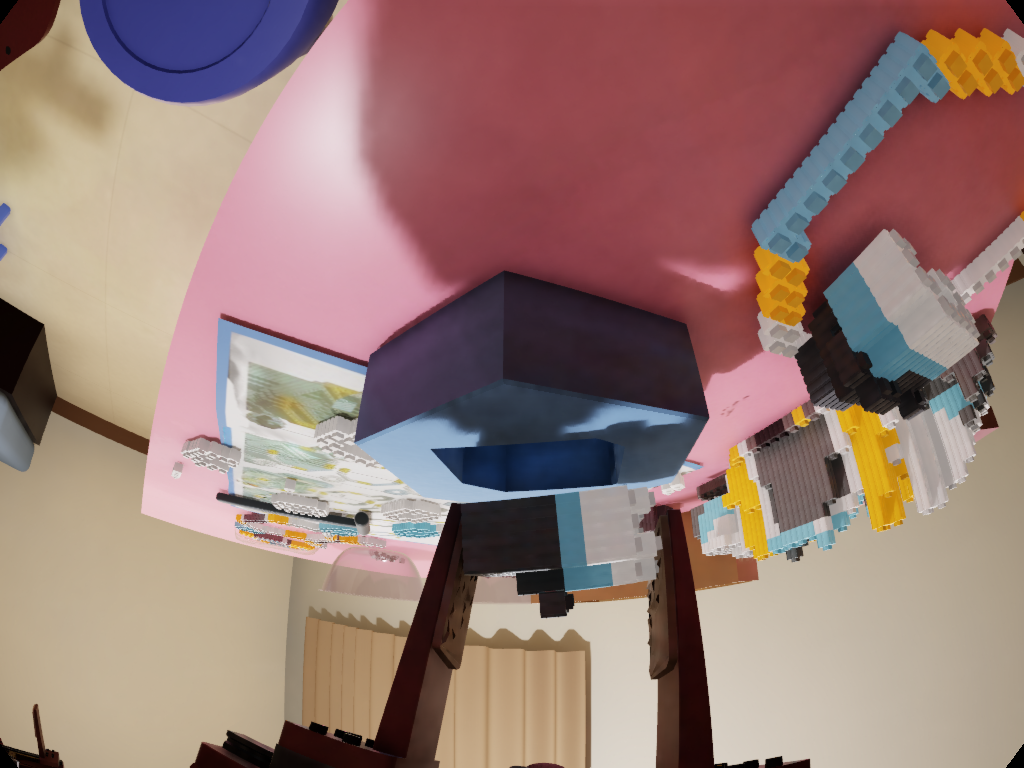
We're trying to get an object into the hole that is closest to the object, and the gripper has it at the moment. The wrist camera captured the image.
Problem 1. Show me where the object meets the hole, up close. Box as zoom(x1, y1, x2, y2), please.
zoom(300, 290, 740, 730)
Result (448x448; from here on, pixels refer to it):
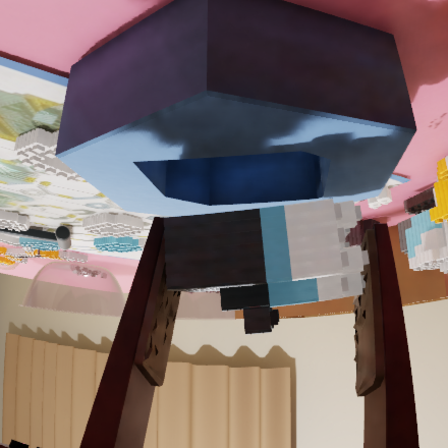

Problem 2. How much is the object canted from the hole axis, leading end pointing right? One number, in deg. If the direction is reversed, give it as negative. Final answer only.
-3.5

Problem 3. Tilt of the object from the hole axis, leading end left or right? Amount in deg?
left, 3.5 deg

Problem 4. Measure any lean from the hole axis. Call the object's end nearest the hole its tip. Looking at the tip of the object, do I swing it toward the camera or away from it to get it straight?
Away

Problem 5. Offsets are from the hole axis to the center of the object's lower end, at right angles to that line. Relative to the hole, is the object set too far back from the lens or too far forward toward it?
Too far back from the lens, 2.1 mm.

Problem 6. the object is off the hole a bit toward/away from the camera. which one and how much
away, 2.1 mm
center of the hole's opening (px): [240, 183]
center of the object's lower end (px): [267, 221]
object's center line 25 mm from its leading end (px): [276, 312]
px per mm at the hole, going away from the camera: 1.1
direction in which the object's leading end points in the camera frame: [-0.07, -0.89, 0.45]
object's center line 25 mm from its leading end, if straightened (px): [270, 312]
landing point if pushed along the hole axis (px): [265, 185]
